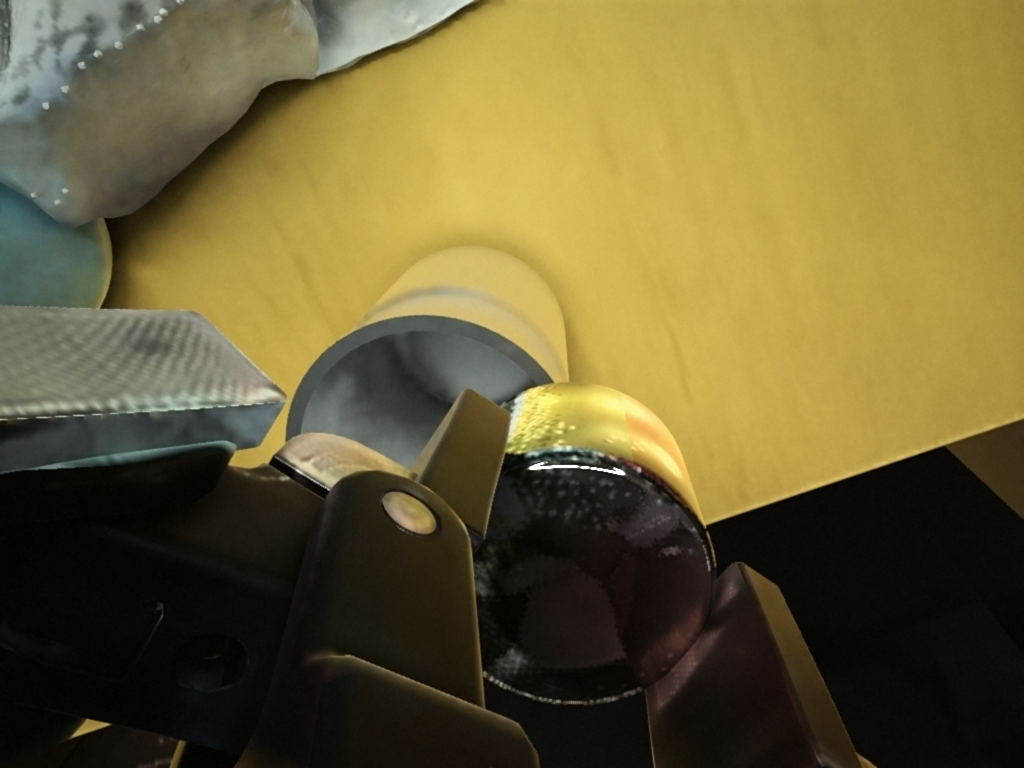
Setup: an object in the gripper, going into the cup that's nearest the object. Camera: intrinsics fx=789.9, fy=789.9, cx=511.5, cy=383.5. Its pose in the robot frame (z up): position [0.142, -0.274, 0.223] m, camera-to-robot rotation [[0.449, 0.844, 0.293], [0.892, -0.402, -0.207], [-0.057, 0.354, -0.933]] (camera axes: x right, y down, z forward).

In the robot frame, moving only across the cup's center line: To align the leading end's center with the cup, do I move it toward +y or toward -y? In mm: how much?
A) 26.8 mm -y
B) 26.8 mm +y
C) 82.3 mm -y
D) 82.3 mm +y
A

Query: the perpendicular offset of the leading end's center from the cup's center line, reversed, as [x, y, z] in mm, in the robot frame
[-6.7, -26.8, 0.0]

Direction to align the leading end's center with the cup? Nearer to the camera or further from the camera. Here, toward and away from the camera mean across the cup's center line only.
further

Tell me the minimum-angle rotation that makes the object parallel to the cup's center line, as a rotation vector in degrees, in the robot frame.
[1, 5, 0]

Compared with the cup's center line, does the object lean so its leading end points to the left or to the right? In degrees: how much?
2 degrees right

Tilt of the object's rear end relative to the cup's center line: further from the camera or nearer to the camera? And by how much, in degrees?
5 degrees nearer

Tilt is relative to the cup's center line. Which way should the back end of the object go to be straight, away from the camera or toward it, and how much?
Away from the camera, 5 degrees.

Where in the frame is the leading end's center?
(571, 489)

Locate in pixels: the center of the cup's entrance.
(431, 456)

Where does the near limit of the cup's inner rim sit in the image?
(448, 331)

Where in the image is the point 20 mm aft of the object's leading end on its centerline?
(571, 547)

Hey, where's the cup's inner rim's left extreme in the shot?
(301, 434)

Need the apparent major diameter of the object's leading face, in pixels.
228

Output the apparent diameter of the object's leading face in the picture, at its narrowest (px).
209

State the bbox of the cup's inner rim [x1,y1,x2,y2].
[301, 330, 562, 568]

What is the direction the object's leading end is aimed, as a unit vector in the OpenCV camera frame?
[0.07, -0.27, 0.96]

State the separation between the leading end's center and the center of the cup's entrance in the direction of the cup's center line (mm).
23.4

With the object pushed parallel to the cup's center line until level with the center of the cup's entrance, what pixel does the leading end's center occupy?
(569, 431)

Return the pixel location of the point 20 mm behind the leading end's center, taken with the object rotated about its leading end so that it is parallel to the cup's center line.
(573, 557)

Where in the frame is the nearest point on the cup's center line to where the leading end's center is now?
(410, 516)
